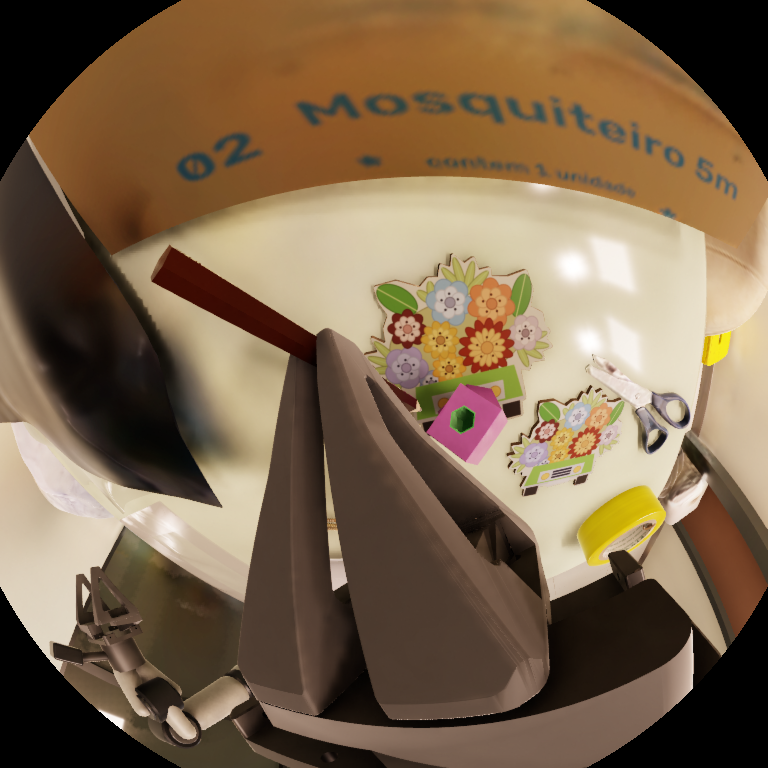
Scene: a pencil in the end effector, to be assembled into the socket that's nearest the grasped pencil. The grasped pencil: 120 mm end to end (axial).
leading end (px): (421, 410)
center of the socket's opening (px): (462, 419)
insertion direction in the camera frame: [0.47, 0.30, 0.83]
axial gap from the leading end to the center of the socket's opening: 5 mm
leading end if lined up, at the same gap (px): (460, 417)
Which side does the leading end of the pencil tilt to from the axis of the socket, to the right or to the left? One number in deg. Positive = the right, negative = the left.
-1
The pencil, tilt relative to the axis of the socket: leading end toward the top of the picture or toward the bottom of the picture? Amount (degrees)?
up, 1°
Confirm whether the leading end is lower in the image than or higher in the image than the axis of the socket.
higher
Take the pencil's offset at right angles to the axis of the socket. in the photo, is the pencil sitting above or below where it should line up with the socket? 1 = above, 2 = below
1
